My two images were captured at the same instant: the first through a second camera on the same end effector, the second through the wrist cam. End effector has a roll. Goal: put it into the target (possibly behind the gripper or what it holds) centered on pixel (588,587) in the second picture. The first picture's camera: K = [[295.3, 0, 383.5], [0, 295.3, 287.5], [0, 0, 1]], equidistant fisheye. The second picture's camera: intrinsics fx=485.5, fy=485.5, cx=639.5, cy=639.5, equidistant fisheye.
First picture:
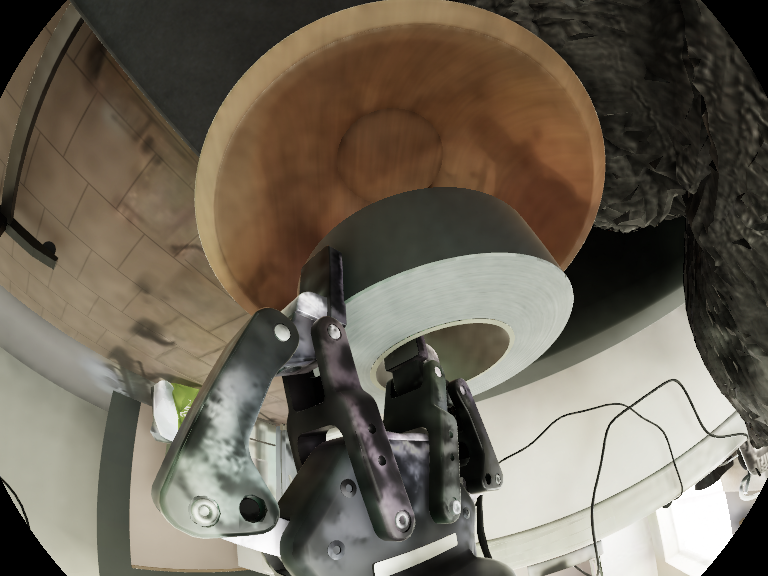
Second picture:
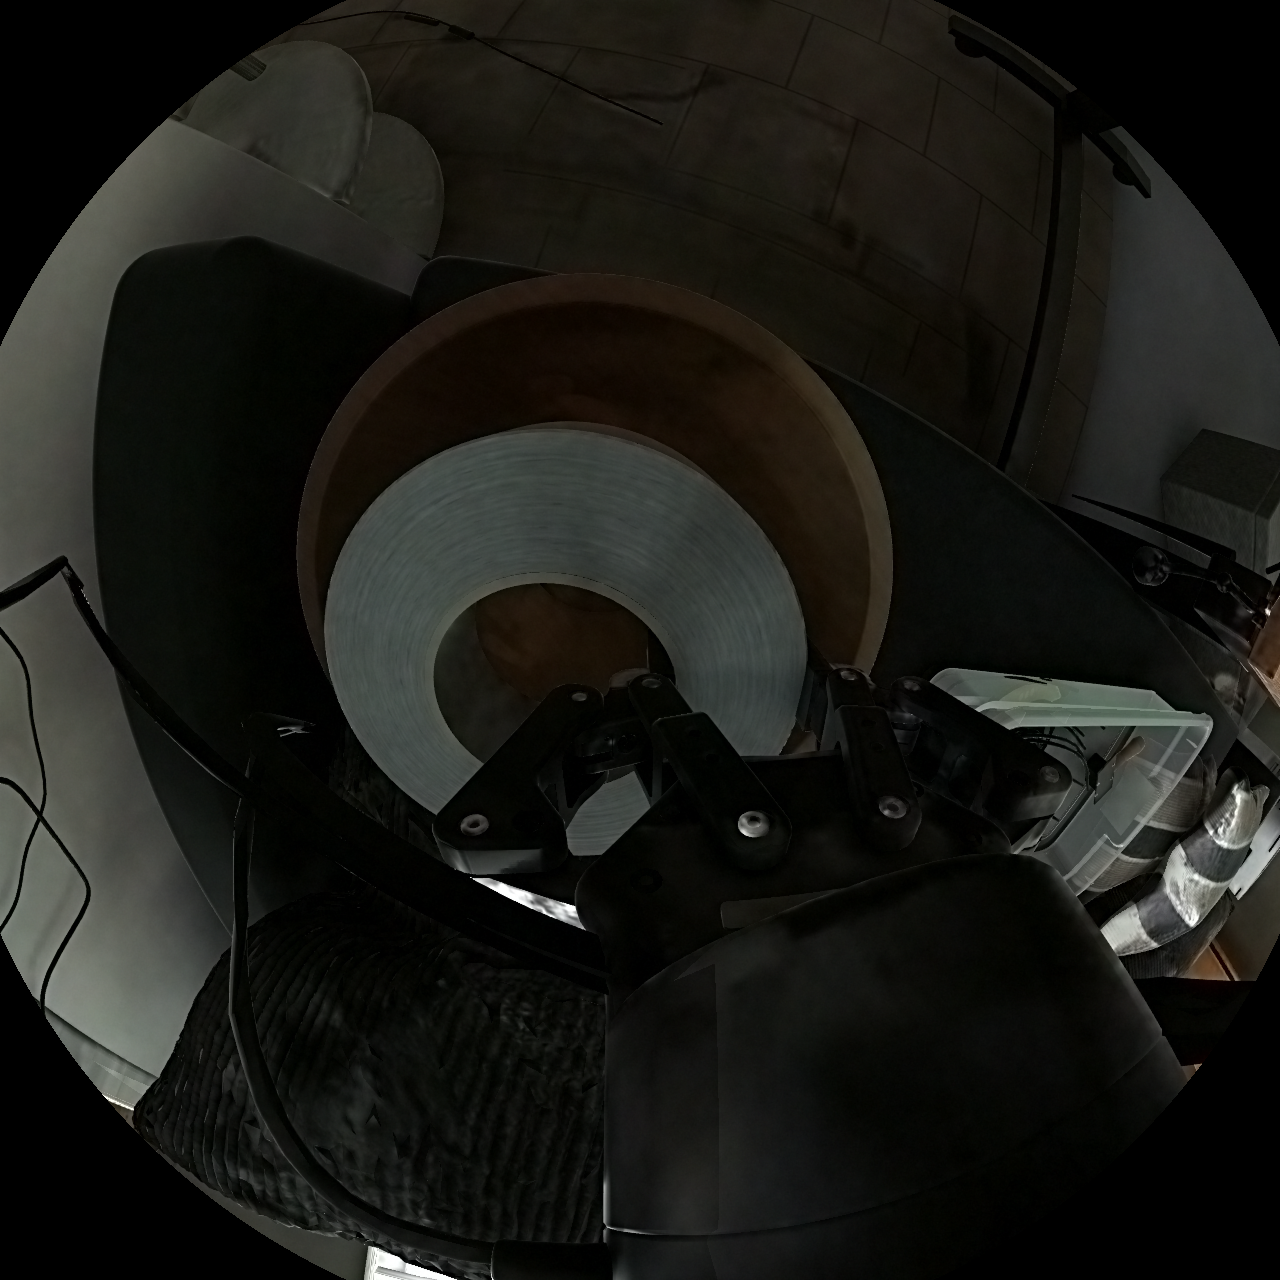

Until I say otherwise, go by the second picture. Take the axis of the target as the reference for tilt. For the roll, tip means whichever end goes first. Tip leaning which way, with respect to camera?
Toward the camera.
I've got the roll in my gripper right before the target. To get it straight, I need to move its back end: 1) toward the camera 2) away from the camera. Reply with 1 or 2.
1
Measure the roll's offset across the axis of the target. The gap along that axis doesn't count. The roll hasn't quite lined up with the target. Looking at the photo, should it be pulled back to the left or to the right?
It should be pulled back to the right.
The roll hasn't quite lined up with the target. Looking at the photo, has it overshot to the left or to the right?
It has overshot to the left.
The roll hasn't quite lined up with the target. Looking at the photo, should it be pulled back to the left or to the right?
It should be pulled back to the right.
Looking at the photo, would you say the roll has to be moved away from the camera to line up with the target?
Yes
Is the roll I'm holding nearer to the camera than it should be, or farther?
It's nearer than it should be.
